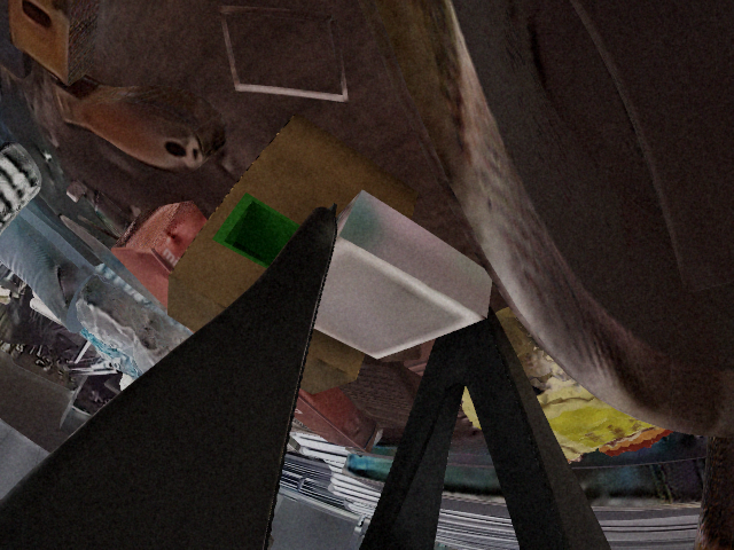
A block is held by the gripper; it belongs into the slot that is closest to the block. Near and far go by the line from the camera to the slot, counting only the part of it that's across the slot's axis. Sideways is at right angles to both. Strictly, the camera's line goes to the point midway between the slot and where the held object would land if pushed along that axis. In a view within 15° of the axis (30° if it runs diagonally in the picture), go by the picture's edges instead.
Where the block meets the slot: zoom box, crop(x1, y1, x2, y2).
crop(170, 160, 540, 530)
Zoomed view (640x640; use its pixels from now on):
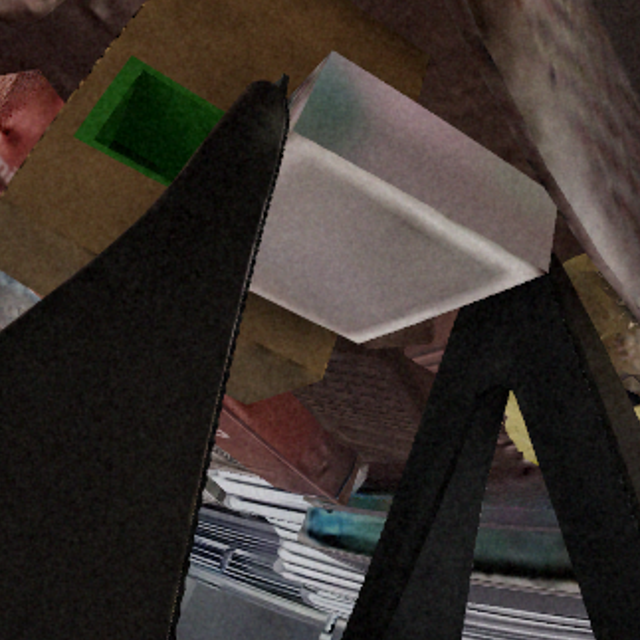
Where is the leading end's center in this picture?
(283, 269)
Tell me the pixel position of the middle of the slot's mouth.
(211, 159)
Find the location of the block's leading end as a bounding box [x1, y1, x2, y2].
[177, 189, 378, 340]
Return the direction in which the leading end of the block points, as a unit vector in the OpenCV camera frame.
[-0.49, 0.36, 0.79]
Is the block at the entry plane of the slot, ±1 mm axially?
yes
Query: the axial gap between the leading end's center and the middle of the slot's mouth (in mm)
0.0 mm
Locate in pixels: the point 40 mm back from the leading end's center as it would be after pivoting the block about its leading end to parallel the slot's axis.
(419, 167)
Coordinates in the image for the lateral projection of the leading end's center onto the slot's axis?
(211, 158)
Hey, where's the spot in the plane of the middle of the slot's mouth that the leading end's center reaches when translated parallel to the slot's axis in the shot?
(283, 269)
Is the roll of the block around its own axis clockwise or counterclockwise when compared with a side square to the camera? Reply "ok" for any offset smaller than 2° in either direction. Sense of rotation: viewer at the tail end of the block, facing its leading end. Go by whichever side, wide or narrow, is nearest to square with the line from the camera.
counterclockwise
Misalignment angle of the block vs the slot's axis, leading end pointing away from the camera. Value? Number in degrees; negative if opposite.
1
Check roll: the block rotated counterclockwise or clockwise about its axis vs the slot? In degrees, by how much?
clockwise, 1°
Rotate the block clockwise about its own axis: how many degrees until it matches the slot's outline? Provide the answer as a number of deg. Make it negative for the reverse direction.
-1
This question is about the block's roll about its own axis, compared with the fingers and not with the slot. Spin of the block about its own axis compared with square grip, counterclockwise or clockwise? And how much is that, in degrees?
clockwise, 4°
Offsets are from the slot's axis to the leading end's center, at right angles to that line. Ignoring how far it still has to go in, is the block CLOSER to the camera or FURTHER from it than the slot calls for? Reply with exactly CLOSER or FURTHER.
CLOSER
